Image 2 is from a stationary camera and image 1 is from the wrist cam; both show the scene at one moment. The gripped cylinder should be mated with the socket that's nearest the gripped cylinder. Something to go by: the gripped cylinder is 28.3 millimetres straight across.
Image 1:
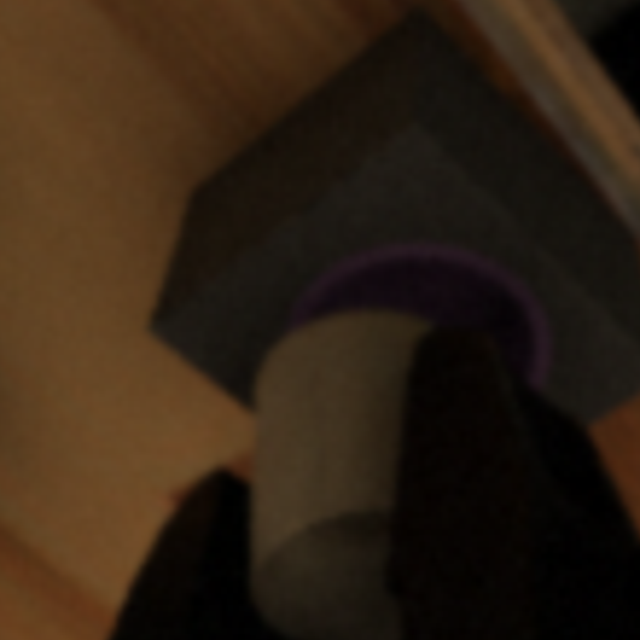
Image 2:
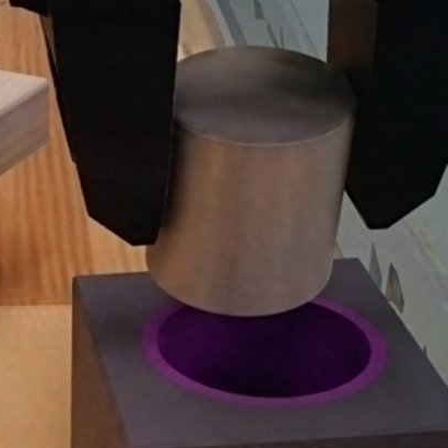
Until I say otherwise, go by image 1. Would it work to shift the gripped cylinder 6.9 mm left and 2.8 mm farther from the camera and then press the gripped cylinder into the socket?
Not yet. That move goes the wrong way. Tilt the gripped cylinder's rear end 6° left and 7° closer to the camera, pivoting on its leading end. Move the gripped cylinder 6.9 mm right and 2.8 mm farther from the camera. Then push it straight in.
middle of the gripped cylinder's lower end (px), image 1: (365, 386)
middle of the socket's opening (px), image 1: (418, 353)
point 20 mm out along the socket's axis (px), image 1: (416, 453)
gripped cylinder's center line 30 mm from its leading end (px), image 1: (379, 584)
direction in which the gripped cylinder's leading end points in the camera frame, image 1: [-0.10, -0.64, 0.76]
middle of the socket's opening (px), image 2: (262, 342)
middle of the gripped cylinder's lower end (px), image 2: (237, 262)
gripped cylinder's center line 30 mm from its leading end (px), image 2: (255, 93)
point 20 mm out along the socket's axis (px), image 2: (271, 226)
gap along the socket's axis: 10.8 mm
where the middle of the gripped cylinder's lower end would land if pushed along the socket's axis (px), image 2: (233, 323)
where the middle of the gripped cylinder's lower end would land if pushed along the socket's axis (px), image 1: (369, 335)
